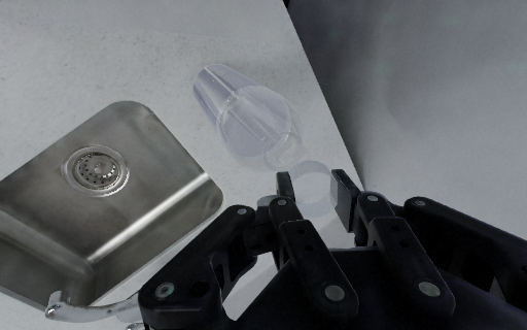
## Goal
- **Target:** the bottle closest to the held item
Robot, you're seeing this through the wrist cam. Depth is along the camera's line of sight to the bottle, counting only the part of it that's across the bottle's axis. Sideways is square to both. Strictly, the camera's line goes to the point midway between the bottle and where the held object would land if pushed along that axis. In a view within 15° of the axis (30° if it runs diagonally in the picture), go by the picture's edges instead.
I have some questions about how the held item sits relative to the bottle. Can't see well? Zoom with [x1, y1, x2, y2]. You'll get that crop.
[230, 90, 350, 210]
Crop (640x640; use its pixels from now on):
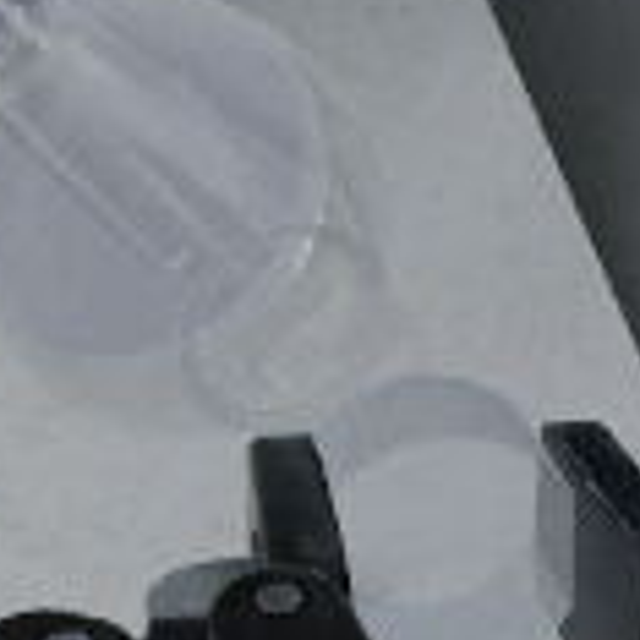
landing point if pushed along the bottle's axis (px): x=272, y=345
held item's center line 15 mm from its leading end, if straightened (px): x=486, y=558
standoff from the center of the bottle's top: 44.1 mm
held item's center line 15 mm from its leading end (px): x=444, y=553
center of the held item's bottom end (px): x=420, y=492
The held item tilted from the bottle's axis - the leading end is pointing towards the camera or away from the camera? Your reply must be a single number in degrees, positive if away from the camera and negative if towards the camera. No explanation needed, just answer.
16
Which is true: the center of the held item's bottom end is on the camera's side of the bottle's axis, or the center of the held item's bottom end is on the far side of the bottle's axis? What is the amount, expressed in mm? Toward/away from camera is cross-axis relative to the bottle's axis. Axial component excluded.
camera's side, 1.1 mm
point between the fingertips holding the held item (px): x=419, y=496
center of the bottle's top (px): x=291, y=335
